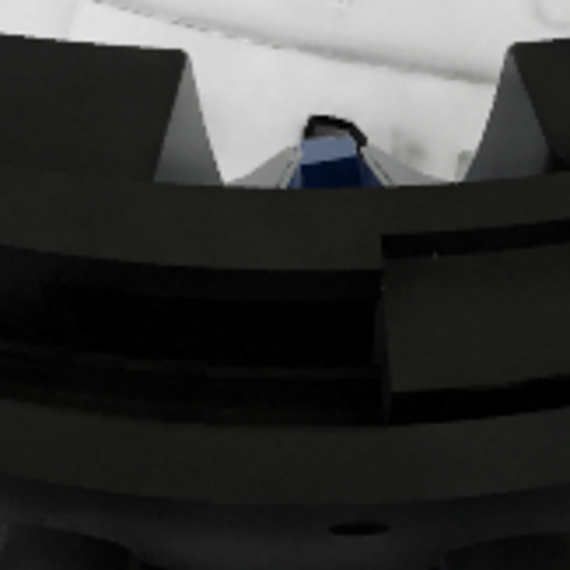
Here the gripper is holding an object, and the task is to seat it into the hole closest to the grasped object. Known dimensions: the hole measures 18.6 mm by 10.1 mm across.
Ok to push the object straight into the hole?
Not yet. Swing the object's back end 7 degrees up in the image, pivoting on its leading end. Twist it 22 degrees clockwise, as seen from its back end. Then push it straight in.
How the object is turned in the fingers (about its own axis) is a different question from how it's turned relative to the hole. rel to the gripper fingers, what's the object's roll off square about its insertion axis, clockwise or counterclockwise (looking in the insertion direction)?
counterclockwise
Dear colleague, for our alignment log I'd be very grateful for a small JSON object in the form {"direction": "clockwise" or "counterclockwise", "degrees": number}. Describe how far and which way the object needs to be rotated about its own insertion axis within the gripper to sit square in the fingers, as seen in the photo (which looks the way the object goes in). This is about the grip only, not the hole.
{"direction": "clockwise", "degrees": 10}
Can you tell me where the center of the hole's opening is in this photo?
(330, 168)
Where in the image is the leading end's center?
(332, 174)
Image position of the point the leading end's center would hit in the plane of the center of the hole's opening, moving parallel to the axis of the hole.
(331, 168)
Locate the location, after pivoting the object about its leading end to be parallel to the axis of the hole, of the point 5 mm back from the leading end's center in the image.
(332, 178)
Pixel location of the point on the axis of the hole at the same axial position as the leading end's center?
(330, 174)
